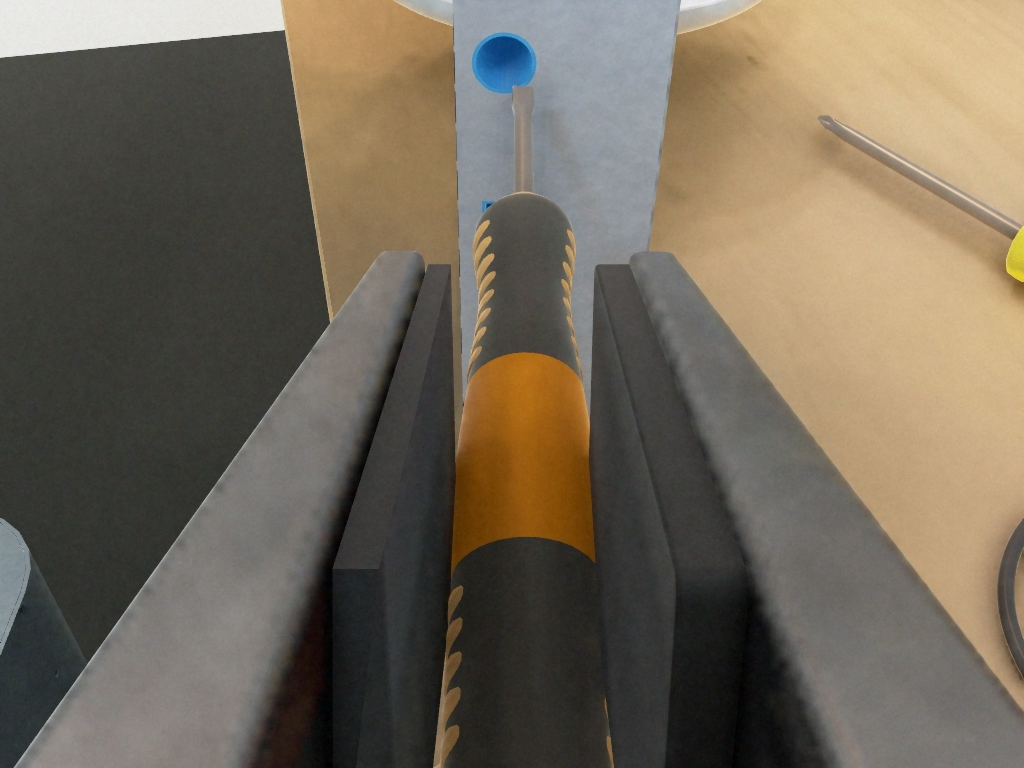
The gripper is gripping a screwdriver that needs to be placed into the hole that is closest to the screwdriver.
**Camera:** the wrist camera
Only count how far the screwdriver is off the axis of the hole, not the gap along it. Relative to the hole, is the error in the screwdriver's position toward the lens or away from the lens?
Toward the lens
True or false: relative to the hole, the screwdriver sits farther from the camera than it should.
False
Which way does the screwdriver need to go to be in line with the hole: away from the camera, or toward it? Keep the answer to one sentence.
It needs to go away from the camera.
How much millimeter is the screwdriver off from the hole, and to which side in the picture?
3.2 mm to the right
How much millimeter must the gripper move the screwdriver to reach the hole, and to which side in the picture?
3.2 mm to the left
